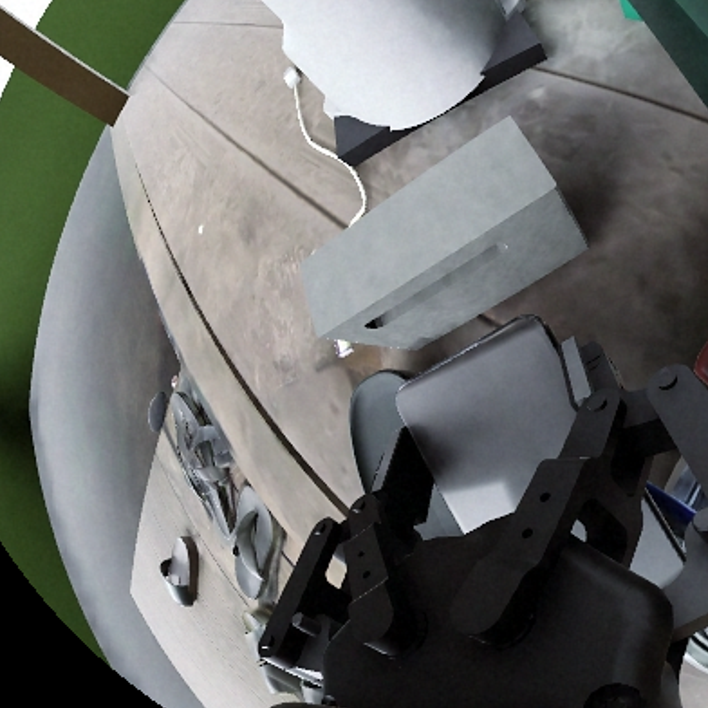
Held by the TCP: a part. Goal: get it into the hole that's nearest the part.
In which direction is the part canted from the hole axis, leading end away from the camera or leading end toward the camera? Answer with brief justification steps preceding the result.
If it were straight, the part would be seen about 77° from end-on
It's seen about 80° from end-on
Its rear end leans 80 - 77 = 3° away from the camera, so its leading end points toward the camera
Answer: Toward
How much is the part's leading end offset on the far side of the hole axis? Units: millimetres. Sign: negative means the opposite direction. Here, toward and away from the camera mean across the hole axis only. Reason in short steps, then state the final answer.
Leading end at (459, 351), hole at (432, 289)
Gap along the axis ≈ 31.7 mm
Pushed straight in, it lands at (429, 283)
Its miss has a component of 6.9 px toward the camera
Scale that way ≈ 0.93 px/mm
Offset = 6.9 / 0.93 = 7.4 mm
Answer: -7.4
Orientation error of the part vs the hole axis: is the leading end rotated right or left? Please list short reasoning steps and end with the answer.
Leading end at (459, 351)
50 mm back along its center line: (520, 464)
If it were straight, that would be at (514, 468)
The difference has a component of 7.2 px right
At about 2.71 px/mm, that's 7.2 / 2.71 = 2.7 mm
Its rear end leans asin(2.7 / 50) = 3° that way, so its leading end points left
Answer: Left
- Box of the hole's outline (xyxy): [363, 243, 507, 328]
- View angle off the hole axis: 67°
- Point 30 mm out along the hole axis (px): (459, 351)
